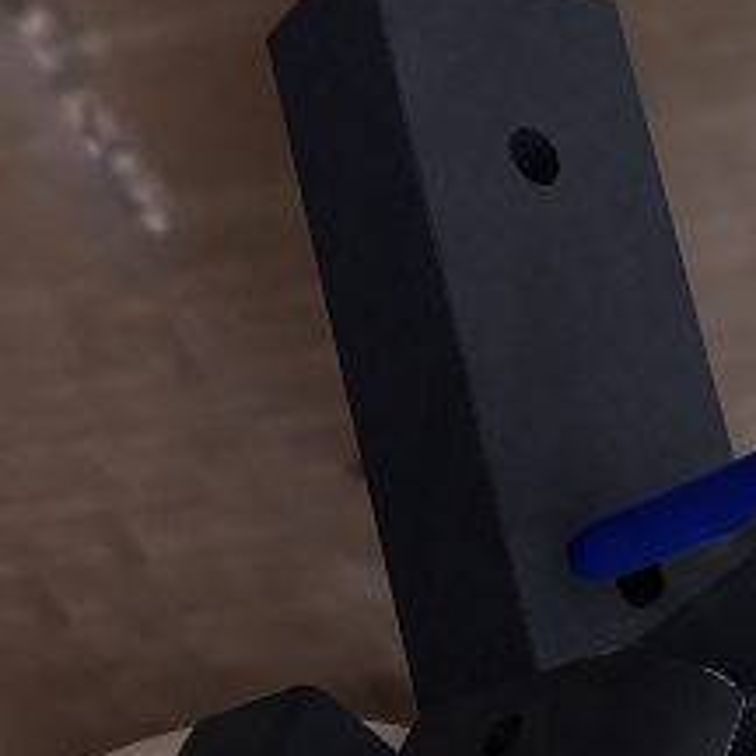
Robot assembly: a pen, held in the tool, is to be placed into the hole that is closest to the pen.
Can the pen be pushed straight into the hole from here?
No. Tilt the pen's rear end 7° nearer to the camera, pivoting on its leading end. Shift the pen 0.5 cm toward the bottom of the picture and 0.9 cm further from the camera. Then slide it straight in.
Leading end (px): [583, 558]
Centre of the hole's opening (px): [639, 578]
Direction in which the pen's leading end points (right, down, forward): [-0.74, 0.30, 0.60]
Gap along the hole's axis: 0.1 cm
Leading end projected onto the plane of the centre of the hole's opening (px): [579, 559]
